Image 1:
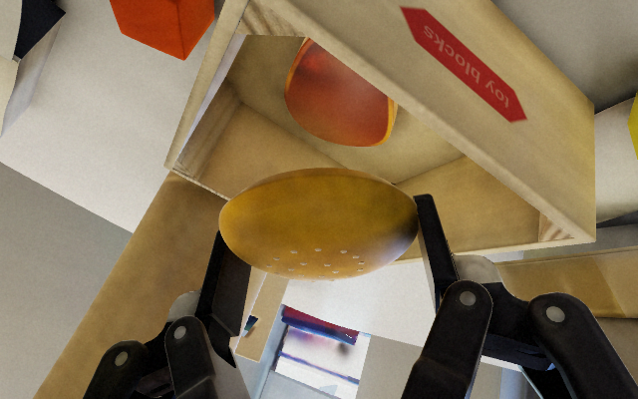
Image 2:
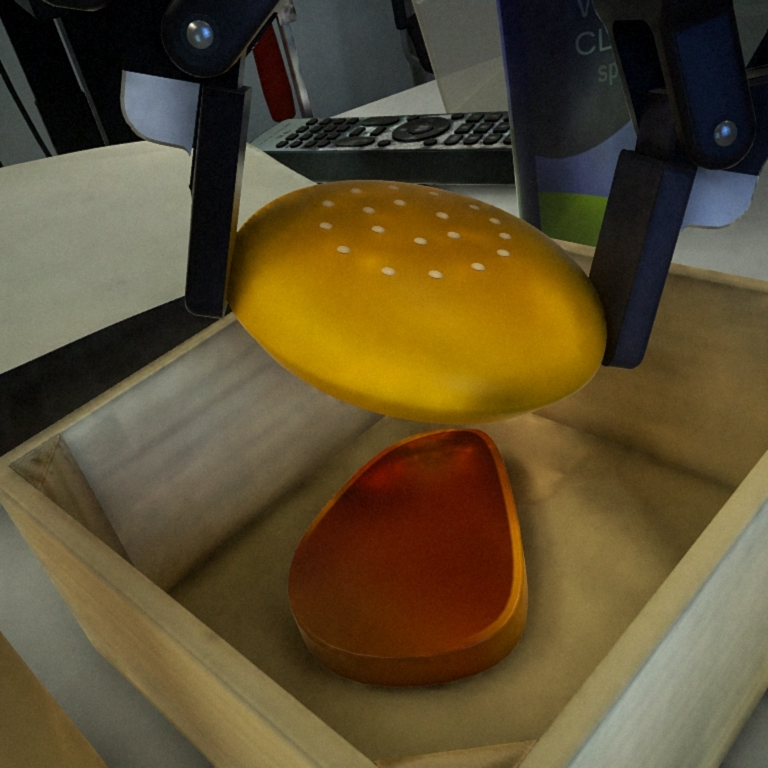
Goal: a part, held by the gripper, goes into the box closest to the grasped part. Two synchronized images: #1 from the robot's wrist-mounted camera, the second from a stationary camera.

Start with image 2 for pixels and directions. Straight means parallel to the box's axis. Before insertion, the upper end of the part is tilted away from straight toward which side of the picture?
Right
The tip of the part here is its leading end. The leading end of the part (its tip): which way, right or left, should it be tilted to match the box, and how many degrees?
Right, 21°
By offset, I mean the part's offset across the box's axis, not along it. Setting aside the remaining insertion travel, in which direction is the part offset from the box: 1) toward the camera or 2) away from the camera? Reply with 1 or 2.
2
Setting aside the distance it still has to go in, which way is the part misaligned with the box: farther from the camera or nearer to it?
Farther
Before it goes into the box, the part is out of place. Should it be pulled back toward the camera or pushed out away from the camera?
Pulled back
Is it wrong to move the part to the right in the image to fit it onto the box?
Yes
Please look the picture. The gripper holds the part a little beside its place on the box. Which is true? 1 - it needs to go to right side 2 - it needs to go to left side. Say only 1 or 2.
2
